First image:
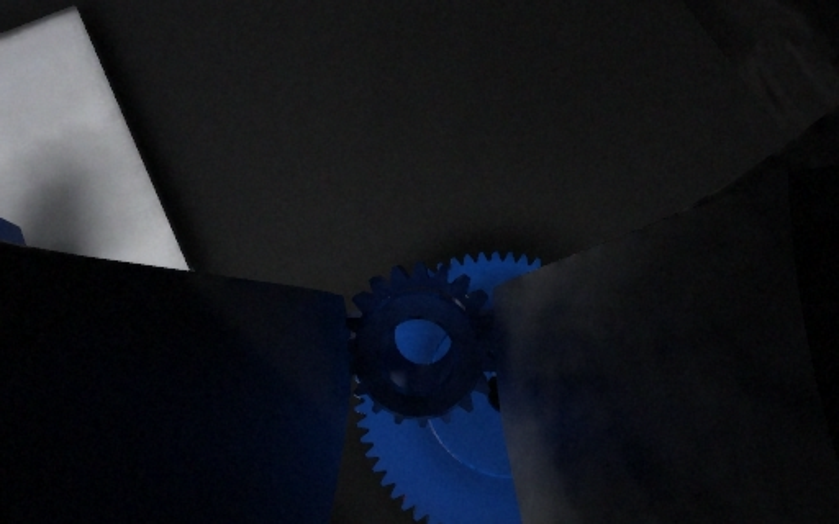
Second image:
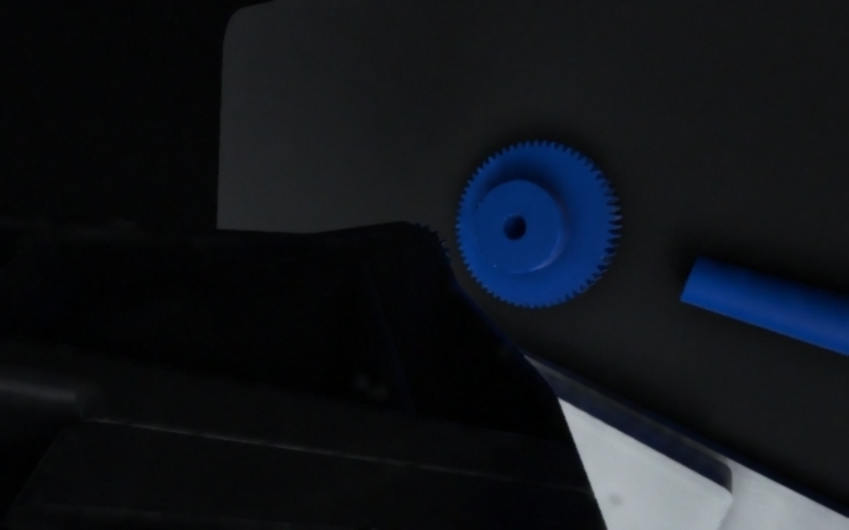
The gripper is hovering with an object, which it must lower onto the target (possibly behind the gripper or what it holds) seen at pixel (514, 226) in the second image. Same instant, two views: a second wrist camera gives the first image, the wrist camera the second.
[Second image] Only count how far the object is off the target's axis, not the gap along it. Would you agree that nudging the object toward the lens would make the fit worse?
No
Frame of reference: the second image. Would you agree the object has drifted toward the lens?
No
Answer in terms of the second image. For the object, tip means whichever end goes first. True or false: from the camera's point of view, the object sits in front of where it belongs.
False
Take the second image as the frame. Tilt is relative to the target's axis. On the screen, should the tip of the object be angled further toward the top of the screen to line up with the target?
No
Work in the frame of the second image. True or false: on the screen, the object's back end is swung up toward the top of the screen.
False
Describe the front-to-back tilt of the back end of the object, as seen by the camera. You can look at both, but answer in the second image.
Leaning toward the camera
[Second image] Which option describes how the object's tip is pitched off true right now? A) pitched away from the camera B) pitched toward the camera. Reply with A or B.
A
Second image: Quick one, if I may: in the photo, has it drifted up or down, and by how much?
Down, 7.3 mm
